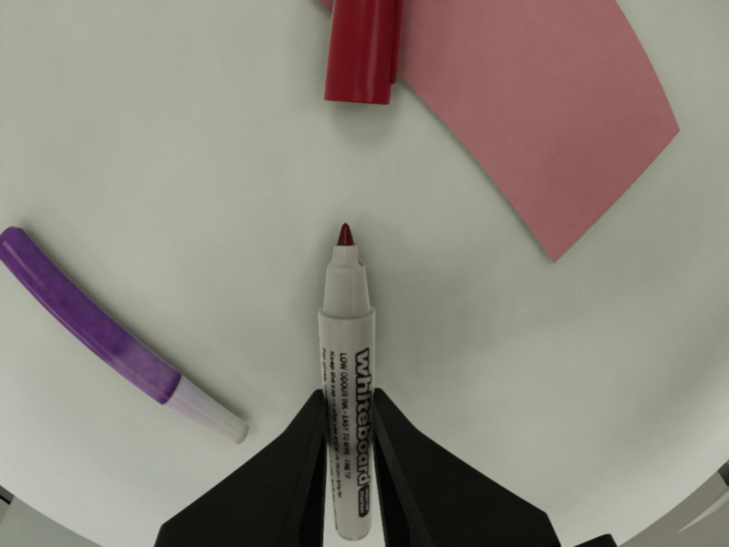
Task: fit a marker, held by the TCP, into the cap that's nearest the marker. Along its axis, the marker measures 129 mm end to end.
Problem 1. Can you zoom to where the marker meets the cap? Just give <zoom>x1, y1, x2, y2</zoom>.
<zoom>220, 60, 480, 320</zoom>
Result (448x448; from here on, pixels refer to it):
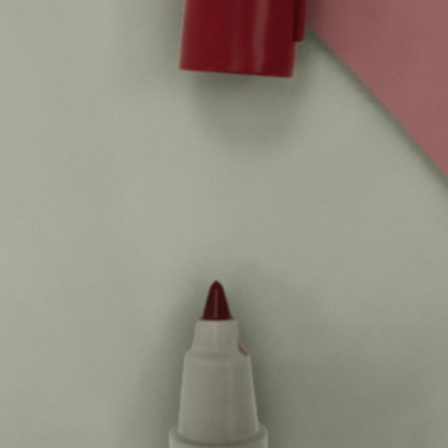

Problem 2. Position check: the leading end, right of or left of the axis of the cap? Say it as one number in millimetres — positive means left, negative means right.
0.5

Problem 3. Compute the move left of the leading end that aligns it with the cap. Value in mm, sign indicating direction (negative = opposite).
-0.5

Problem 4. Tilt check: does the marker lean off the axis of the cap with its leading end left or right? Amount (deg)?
4° left

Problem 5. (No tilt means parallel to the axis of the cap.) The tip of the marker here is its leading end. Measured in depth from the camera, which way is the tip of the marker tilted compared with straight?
Away from the camera

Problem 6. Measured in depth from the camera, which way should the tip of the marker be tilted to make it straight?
Toward the camera
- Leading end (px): x=216, y=279
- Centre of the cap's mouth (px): x=235, y=73
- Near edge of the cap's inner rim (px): x=236, y=73
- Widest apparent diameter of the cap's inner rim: 102 px
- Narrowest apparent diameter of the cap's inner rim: 2 px
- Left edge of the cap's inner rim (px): x=184, y=70
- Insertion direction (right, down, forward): [0.08, -0.88, -0.46]
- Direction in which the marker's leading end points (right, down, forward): [0.00, -0.97, -0.22]
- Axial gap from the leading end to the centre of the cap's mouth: 32.2 mm
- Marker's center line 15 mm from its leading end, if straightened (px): x=210, y=363
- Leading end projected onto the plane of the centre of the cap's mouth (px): x=232, y=73
